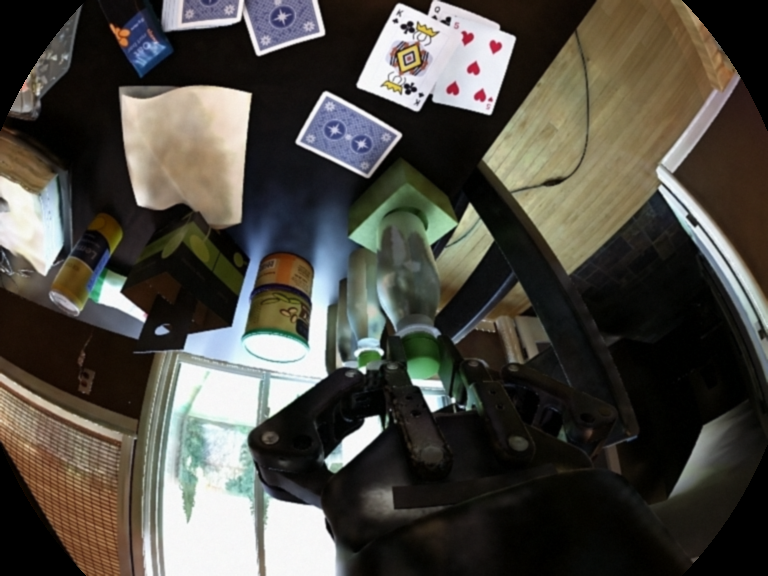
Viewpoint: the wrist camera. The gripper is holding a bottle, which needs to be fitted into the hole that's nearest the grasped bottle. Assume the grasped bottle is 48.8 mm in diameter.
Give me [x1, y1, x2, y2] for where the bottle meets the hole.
[210, 110, 500, 400]
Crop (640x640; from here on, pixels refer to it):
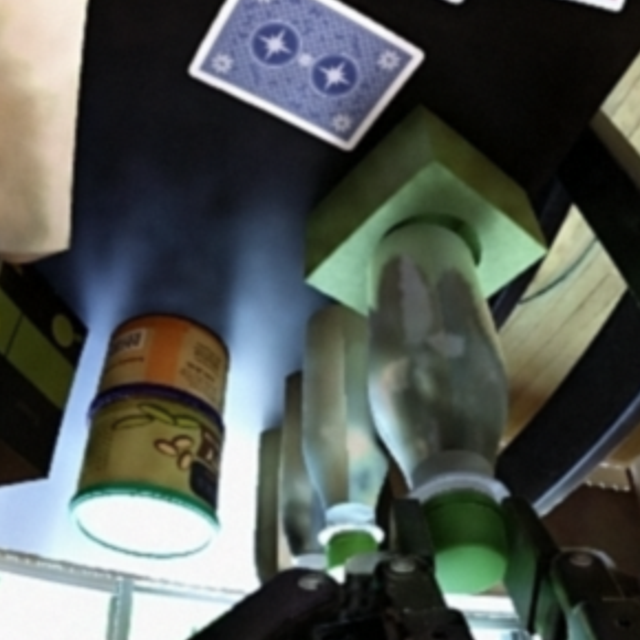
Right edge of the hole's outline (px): (482, 247)
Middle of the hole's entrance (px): (429, 256)
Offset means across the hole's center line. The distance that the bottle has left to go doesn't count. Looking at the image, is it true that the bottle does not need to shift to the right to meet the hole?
No
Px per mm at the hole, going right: 2.2
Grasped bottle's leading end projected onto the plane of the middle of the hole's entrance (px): (419, 261)
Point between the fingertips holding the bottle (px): (457, 530)
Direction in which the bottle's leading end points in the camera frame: [-0.02, -0.62, 0.78]
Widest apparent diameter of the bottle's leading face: 106 px
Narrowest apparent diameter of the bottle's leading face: 93 px
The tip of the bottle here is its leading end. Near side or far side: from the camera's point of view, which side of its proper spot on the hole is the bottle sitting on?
Far side
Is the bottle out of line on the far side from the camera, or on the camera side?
On the far side from the camera, 2 mm.
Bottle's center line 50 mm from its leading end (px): (430, 331)
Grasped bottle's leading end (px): (421, 272)
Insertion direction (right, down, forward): [-0.07, -0.79, 0.61]
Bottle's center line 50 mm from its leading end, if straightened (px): (434, 354)
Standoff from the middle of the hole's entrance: 0.007 m
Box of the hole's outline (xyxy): [375, 213, 482, 294]
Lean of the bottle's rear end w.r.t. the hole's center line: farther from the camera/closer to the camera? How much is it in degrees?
Closer, 14°
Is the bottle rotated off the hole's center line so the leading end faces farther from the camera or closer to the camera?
Farther
